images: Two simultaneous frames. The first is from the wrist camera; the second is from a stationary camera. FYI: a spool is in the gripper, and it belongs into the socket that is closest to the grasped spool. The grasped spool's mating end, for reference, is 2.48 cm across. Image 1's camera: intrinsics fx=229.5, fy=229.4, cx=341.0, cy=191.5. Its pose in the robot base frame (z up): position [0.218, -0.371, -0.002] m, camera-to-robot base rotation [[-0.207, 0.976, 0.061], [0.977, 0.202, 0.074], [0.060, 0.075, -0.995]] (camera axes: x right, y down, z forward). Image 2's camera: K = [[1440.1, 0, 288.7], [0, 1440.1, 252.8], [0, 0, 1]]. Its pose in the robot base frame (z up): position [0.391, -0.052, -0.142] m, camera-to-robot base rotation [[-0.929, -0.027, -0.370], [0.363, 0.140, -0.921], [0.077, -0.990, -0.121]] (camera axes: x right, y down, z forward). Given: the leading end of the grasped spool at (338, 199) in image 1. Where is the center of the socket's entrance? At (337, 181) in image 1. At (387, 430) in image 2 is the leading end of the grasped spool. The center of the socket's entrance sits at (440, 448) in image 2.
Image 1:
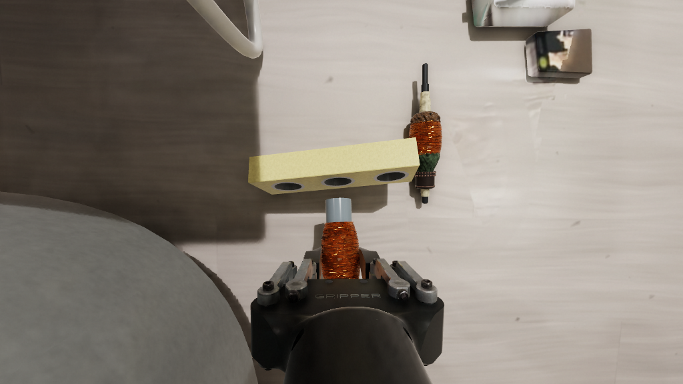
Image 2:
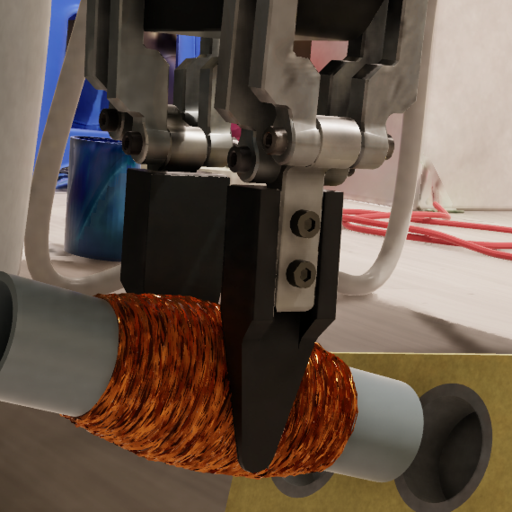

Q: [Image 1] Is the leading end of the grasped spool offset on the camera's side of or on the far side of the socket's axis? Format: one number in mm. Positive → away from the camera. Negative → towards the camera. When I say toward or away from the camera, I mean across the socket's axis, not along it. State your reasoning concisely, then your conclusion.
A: Image 1: leading end at (338, 199), socket at (337, 181)
Image 2: leading end at (387, 430), socket at (440, 448)
Let g be the gap along the axis, d the offset away from image 1's camera, and s the offset to the right in image 1
s ≈ -0.6 mm
In image 1 it looks 17.5 mm out along the axis: 0.96 g + 0.29 d = 17.5
In image 2 it looks 0.1 mm across the axis (down is positive): 1.0 d - 0.02 s = 0.1
Solving: g = 18.2 mm, d = 0.1 mm
Answer: 0.1
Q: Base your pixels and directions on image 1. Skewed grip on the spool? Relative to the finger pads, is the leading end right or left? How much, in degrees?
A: 2 deg left
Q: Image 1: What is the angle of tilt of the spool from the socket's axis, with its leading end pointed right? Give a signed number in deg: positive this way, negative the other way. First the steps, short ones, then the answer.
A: Leading end at (338, 199)
50 mm back along its center line: (340, 252)
If it were straight, that would be at (341, 253)
The difference has a component of 0.8 px left
At about 1.08 px/mm, that's 0.8 / 1.08 = 0.7 mm
Its back end leans asin(0.7 / 50) = 1° that way, so its leading end points right
Answer: 1
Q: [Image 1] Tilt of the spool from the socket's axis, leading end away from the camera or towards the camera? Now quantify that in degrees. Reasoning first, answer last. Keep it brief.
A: If it were straight, the spool would be seen about 78° from end-on
It's seen about 81° from end-on
Its back end leans 81 - 78 = 3° away from the camera, so its leading end points towards the camera
Answer: 3 deg towards
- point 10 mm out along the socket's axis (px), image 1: (338, 191)
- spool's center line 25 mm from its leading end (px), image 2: (307, 411)
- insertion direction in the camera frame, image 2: [0.74, 0.31, 0.59]
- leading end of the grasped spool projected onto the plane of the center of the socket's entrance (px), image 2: (439, 448)
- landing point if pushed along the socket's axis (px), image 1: (337, 182)
